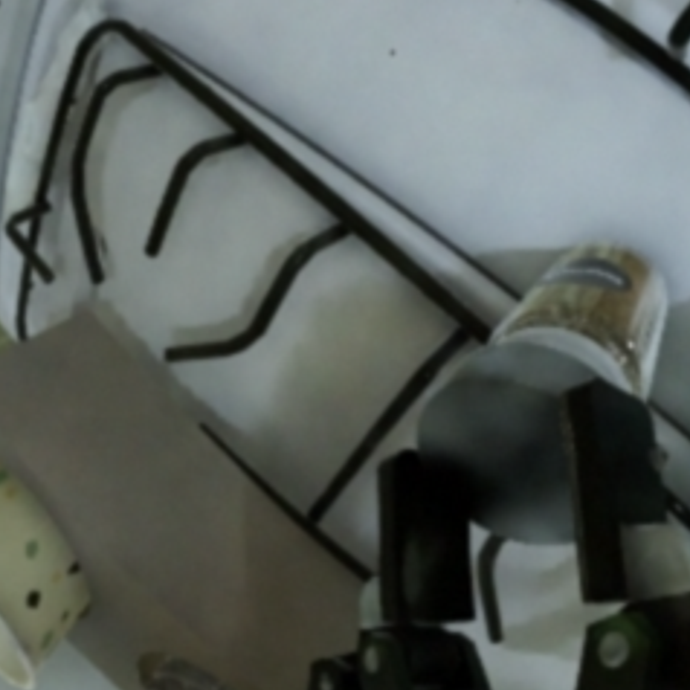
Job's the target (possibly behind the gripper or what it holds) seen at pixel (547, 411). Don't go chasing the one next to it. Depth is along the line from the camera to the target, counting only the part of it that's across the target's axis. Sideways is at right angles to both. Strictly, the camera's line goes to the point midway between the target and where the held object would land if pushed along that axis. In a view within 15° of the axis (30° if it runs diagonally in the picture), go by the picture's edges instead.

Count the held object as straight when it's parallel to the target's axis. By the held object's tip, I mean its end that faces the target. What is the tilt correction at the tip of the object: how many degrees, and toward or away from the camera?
9° away from the camera
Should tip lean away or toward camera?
away
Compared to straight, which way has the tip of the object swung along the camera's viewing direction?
Toward the camera
